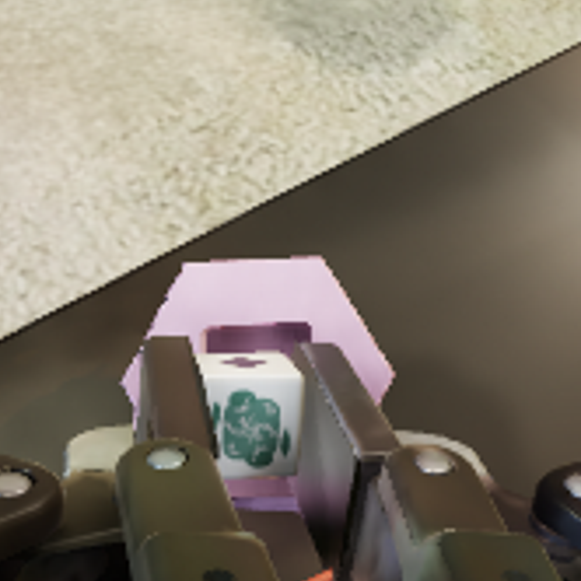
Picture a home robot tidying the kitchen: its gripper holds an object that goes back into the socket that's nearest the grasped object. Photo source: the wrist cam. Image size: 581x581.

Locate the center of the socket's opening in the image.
(257, 379)
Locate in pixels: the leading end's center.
(232, 401)
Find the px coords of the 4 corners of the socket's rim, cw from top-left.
(199, 324), (310, 320), (314, 434), (203, 437)
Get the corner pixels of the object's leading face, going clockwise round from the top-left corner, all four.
(184, 350), (284, 350), (278, 449), (181, 450)
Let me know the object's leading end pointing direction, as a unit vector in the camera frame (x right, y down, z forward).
[0.00, -0.24, 0.97]
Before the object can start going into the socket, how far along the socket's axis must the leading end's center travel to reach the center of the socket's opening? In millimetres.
Unclear from nearly end-on: roughly 0 to 9 mm. A look from the side would settle it.
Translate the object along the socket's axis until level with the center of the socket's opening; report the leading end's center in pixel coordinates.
(234, 399)
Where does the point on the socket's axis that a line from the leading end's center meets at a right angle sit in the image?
(255, 380)
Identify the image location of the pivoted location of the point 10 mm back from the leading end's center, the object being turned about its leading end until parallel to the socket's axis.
(228, 404)
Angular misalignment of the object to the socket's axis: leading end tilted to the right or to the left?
left
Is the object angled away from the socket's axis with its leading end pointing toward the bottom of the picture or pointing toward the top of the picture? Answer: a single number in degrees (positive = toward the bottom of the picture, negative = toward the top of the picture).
-12.3
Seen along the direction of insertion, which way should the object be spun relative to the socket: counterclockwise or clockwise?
It should be spun counterclockwise.
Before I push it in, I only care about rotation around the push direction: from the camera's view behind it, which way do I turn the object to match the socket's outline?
Counterclockwise
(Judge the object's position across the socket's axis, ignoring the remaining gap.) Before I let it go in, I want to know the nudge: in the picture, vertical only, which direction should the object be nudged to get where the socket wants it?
Up
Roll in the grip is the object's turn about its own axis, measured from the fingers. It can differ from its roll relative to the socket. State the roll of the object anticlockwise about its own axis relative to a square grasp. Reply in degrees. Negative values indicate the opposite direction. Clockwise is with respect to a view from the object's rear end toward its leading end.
1.9
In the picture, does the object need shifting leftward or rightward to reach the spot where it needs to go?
It needs shifting rightward.
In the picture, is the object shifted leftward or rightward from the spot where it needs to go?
It's shifted leftward.
